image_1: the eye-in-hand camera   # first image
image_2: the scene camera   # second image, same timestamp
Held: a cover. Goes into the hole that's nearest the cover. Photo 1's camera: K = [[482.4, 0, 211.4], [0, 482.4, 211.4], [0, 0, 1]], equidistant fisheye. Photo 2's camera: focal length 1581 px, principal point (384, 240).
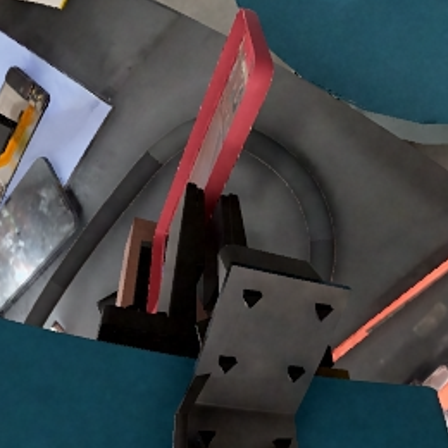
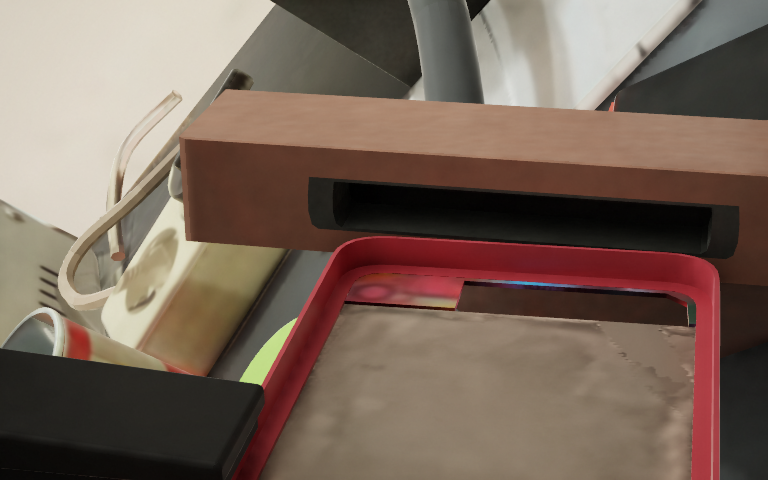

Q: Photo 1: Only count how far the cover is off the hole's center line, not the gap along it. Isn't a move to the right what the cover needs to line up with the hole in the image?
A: No
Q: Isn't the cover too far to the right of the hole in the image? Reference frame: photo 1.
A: Yes
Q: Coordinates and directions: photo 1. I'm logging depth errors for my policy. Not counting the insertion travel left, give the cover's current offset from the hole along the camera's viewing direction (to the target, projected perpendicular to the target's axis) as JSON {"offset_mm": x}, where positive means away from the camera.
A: {"offset_mm": 4.1}
